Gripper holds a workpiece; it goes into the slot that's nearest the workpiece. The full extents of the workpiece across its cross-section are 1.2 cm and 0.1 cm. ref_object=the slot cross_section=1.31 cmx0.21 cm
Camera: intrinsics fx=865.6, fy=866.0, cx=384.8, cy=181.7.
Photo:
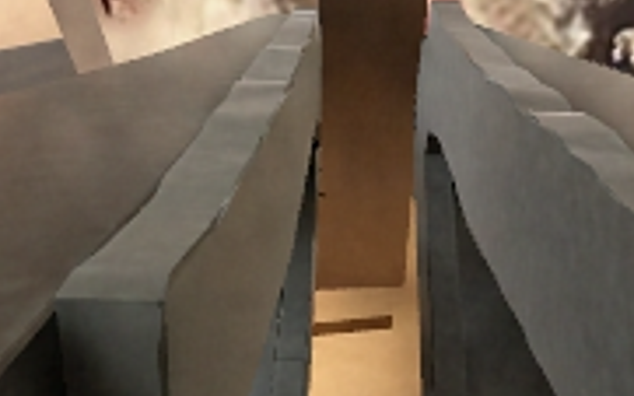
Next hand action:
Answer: Swing the workpiece's tail end 10° left and 7° to the far side, pivoting on its leading end. Twist it 4° clockwise, as seen from its tail end. Move the workpiece 0.0035 m left and 0.0025 m to the near side. Then guide it straight in.
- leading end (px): [357, 285]
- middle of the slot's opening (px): [342, 326]
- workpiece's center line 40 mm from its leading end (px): [364, 44]
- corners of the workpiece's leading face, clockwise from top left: [311, 284], [403, 280], [404, 287], [311, 290]
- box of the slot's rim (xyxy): [293, 315, 392, 338]
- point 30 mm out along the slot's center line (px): [285, 163]
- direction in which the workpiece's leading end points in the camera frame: [-0.04, 0.66, 0.75]
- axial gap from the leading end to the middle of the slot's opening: 0.0040 m
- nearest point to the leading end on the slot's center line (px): [336, 308]
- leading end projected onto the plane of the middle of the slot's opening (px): [363, 303]
